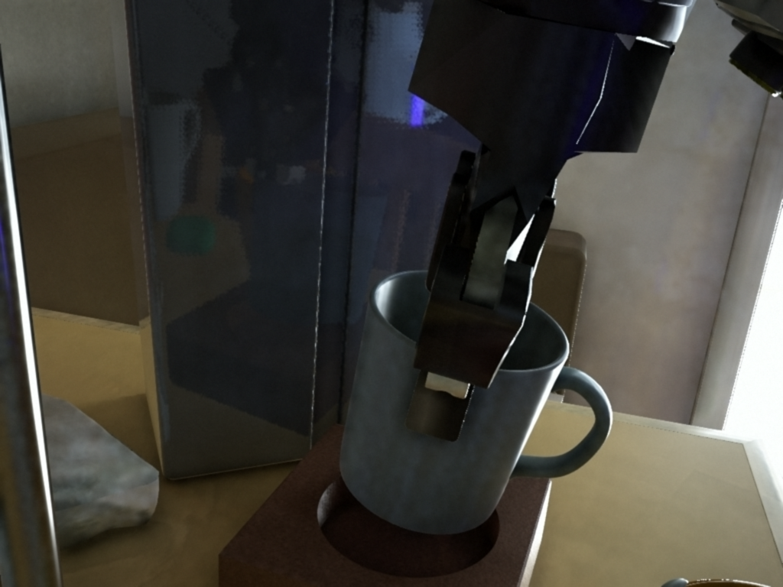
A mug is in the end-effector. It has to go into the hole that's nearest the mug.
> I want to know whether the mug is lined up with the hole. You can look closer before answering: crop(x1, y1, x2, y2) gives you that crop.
crop(240, 227, 600, 587)
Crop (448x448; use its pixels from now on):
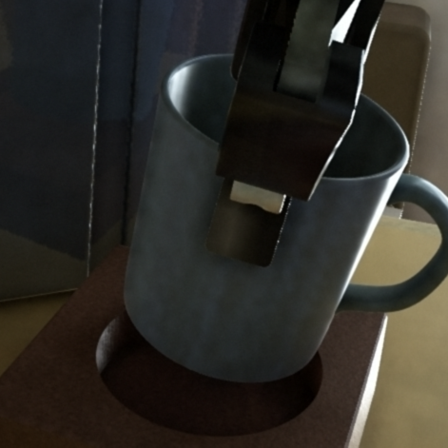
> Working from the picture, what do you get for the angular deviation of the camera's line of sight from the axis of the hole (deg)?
53
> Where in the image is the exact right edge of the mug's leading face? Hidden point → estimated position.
(319, 334)
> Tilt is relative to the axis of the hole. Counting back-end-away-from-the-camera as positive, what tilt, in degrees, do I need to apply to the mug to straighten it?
4 degrees
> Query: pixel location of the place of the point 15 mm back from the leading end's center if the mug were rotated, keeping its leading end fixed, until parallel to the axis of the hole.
(225, 276)
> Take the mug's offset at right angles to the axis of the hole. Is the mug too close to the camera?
No.
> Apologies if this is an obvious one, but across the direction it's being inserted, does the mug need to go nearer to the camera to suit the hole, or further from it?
nearer
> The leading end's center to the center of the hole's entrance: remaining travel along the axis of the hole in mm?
11.7 mm
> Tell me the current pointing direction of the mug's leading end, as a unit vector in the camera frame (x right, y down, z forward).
[-0.23, 0.88, 0.42]
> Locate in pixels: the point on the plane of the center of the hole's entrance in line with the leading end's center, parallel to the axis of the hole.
(219, 335)
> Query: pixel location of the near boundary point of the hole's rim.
(201, 435)
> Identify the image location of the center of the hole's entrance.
(209, 356)
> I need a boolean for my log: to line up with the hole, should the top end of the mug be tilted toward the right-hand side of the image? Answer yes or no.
no
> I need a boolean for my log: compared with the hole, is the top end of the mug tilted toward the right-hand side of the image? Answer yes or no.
yes
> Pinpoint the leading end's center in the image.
(221, 309)
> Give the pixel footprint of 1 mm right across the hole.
2.7
